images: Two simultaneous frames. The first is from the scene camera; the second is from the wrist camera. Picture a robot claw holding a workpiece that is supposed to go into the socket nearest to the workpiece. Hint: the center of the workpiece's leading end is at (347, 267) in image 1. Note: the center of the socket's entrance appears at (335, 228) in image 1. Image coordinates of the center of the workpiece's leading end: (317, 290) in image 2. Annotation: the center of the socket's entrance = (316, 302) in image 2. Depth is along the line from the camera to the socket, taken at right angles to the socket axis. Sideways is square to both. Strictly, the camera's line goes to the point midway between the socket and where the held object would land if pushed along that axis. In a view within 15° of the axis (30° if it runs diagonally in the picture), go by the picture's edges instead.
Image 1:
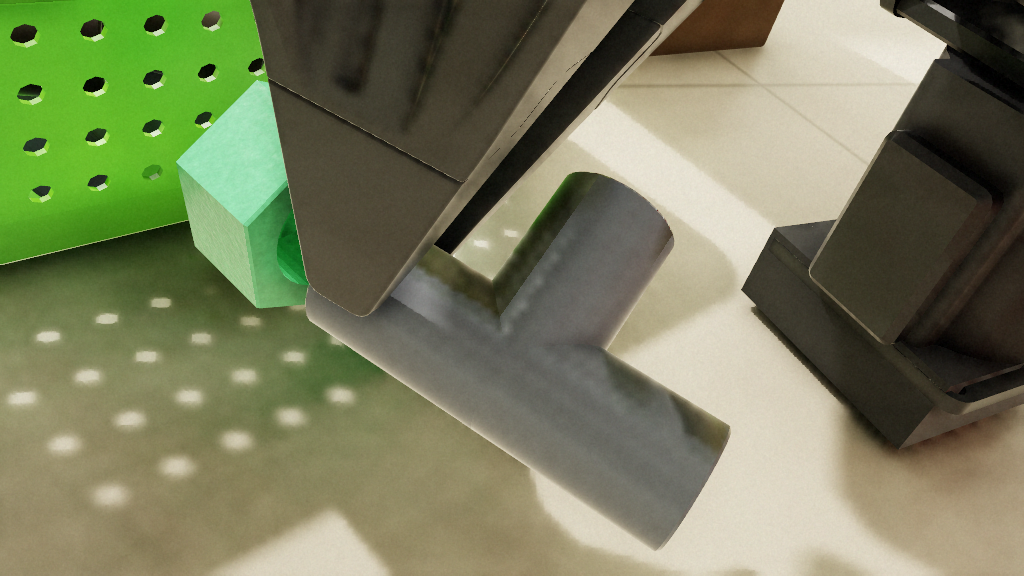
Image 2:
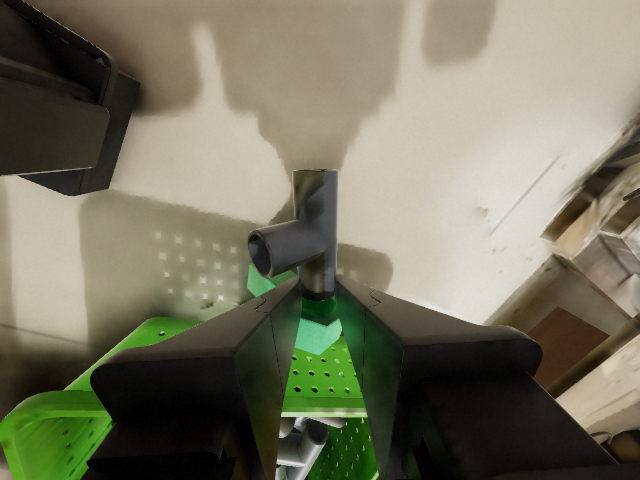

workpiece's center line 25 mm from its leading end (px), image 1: (471, 346)
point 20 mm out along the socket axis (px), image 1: (415, 297)
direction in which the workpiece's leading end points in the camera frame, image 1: [-0.83, -0.51, 0.23]
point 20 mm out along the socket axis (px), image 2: (324, 271)
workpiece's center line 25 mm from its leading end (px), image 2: (316, 249)
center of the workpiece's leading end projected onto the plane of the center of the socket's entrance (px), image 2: (315, 297)
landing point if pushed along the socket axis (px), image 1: (330, 252)
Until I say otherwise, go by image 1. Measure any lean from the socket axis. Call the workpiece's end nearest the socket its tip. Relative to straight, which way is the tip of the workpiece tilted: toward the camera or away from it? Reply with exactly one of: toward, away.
toward
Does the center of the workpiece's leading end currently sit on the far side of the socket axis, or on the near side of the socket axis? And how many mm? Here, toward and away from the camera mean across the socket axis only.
3 mm to the far side
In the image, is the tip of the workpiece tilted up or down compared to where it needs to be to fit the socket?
down
